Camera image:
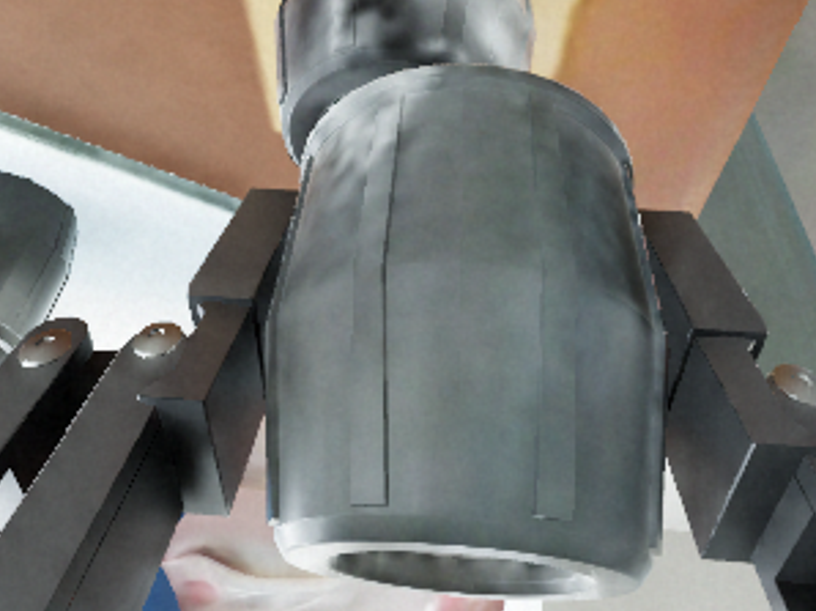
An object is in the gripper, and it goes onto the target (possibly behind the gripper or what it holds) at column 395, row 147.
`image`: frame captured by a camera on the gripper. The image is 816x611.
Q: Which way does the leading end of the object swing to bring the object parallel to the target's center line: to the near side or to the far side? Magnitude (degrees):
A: 0.0°
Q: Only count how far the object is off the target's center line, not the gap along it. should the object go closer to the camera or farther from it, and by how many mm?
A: closer to the camera, 2.7 mm
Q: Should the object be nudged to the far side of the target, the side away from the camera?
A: No
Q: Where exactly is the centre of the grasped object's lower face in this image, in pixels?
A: [462, 187]
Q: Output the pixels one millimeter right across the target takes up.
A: 6.7
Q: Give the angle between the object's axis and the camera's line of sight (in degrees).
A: 51.0
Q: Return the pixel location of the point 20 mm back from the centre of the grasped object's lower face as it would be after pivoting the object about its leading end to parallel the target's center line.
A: [462, 314]
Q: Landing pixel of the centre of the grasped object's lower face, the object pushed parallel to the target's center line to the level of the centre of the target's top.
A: [462, 163]
